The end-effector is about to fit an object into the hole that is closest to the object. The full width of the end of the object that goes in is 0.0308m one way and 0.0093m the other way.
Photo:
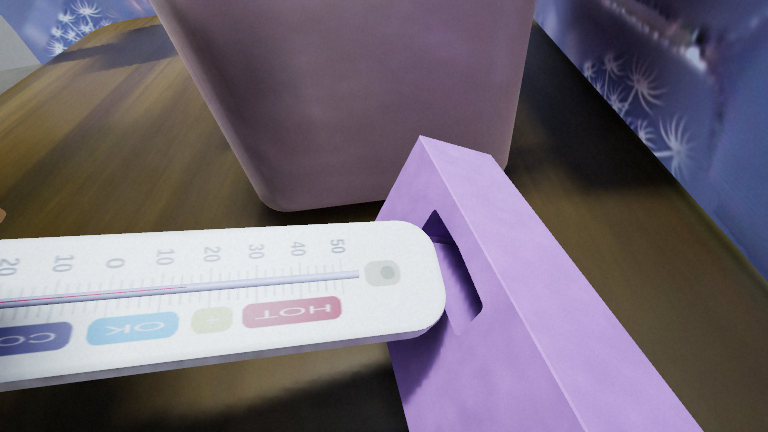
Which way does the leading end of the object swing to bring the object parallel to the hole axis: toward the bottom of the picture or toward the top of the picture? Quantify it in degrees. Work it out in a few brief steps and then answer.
Leading end at (436, 274)
50 mm back along its center line: (242, 291)
If it were straight, that would be at (244, 255)
The difference has a component of 38.4 px toward the bottom of the picture
At about 4.45 px/mm, that's 38.4 / 4.45 = 8.6 mm
Its rear end leans asin(8.6 / 50) = 10° that way, so its leading end points toward the top of the picture
=> 10 degrees down

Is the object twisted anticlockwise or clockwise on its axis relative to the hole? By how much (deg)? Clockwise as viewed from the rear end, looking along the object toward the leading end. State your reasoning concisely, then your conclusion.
Across its leading end, its midline runs from (428, 239) to (445, 311)
Matched to the hole, that would run from (425, 245) to (449, 306)
So it's rolled about 17° clockwise
=> 17 degrees clockwise

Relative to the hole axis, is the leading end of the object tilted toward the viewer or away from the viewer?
Toward

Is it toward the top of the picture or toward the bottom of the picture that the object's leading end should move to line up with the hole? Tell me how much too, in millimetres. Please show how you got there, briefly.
Leading end at (436, 274), hole at (445, 265)
Gap along the axis ≈ 2.9 mm
Pushed straight in, it lands at (445, 274)
Its miss has a component of 9.1 px toward the bottom of the picture
Scale that way ≈ 3.64 px/mm
Offset = 9.1 / 3.64 = 2.5 mm
=> 2.5 mm up
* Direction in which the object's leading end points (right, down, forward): [0.97, -0.04, 0.25]
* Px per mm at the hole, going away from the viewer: 2.1
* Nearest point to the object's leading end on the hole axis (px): (437, 264)
